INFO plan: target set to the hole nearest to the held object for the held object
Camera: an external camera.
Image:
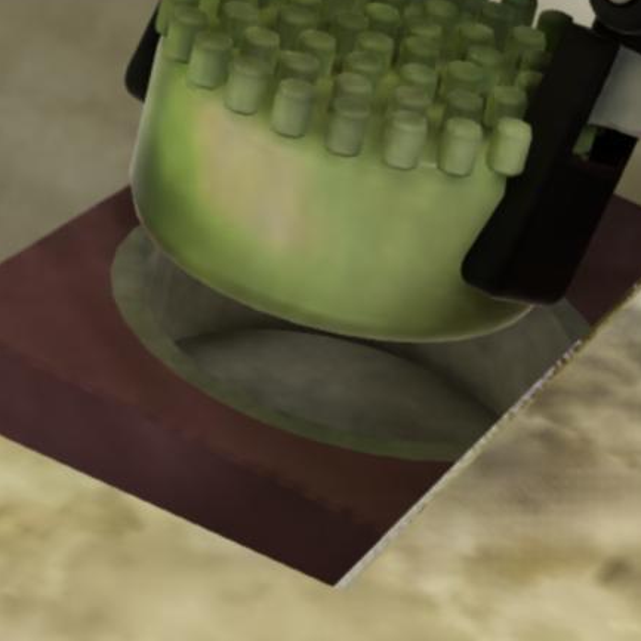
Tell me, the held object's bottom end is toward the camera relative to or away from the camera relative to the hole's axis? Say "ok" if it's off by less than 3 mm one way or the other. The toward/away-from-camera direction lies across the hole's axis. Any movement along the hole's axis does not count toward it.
ok
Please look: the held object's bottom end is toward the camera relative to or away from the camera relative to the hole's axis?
Away
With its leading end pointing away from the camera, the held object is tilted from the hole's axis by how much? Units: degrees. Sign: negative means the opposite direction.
-1
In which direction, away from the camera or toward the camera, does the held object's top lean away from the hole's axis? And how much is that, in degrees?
Away, 1°
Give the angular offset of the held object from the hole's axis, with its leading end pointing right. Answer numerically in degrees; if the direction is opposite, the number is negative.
0
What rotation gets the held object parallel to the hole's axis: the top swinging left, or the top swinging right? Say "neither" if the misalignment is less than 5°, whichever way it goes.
neither
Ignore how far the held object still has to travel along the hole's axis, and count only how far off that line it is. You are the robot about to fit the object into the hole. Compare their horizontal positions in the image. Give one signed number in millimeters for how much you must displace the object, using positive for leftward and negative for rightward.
-6.2 mm
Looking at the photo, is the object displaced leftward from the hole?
Yes
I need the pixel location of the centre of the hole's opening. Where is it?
[362, 321]
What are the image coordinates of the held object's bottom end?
[336, 246]
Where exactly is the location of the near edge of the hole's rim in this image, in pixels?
[335, 428]
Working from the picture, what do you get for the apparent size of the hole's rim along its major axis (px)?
445 px
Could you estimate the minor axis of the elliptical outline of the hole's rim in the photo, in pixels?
210 px
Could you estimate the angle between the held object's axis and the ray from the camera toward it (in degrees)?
64°
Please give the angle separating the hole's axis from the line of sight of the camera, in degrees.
62°
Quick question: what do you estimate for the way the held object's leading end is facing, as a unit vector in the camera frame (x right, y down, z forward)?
[-0.22, 0.86, 0.45]
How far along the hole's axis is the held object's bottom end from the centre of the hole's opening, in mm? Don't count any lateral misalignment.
9.1 mm
